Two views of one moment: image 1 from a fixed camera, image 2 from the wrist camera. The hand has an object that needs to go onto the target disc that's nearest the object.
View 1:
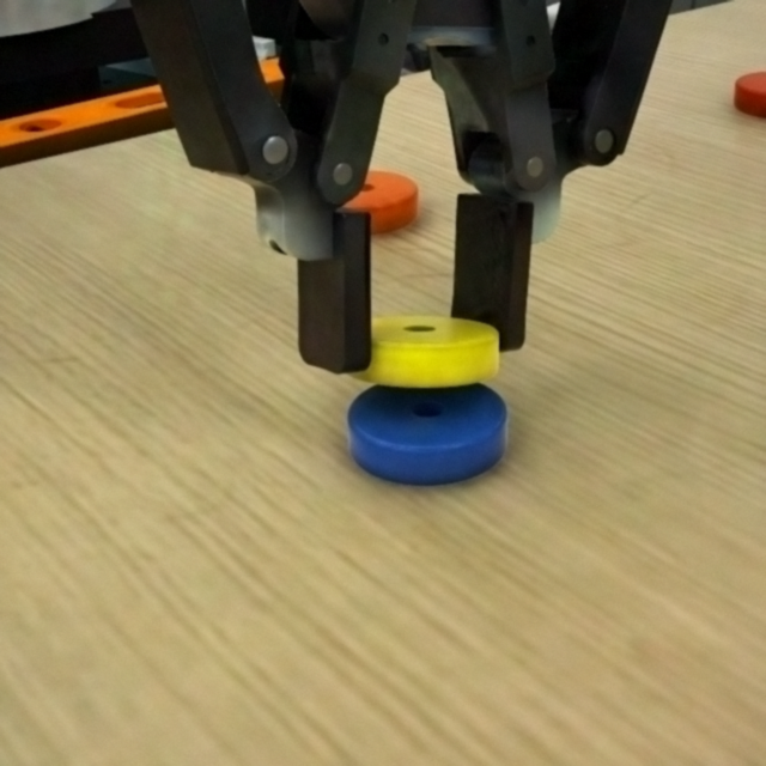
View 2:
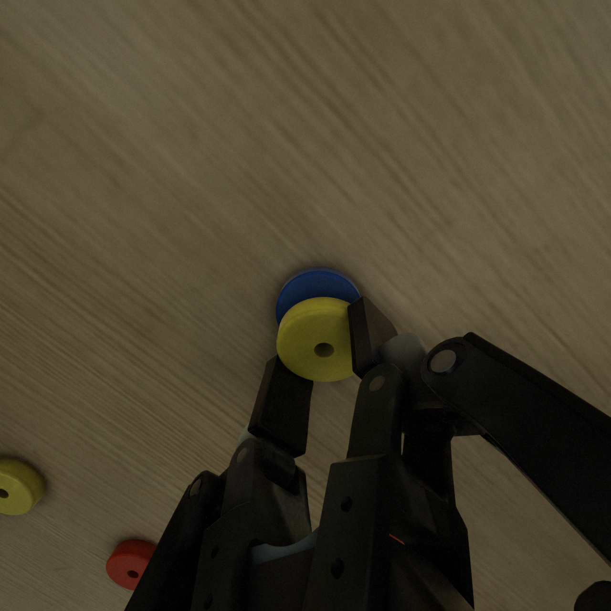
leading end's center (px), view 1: [419, 371]
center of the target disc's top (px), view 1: [426, 408]
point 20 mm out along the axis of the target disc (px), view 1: [424, 330]
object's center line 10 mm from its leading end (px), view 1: [420, 329]
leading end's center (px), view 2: [324, 333]
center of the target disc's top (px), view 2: [318, 314]
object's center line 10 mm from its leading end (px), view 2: [323, 350]
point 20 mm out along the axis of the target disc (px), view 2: [317, 334]
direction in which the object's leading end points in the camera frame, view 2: [0.06, -0.58, 0.82]
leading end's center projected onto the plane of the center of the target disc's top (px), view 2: [324, 326]
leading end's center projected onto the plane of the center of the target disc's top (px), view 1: [420, 397]

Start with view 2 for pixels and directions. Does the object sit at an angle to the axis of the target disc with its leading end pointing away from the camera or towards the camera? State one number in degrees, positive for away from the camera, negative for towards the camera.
-15

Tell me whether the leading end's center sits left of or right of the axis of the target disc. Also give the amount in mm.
right, 3 mm

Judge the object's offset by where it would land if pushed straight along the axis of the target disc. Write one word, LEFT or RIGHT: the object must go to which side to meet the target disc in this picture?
LEFT

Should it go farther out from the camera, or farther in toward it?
Farther in toward the camera, 5 mm.

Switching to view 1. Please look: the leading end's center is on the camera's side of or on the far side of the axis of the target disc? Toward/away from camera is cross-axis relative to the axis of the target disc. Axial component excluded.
far side

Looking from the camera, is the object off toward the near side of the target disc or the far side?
Far side
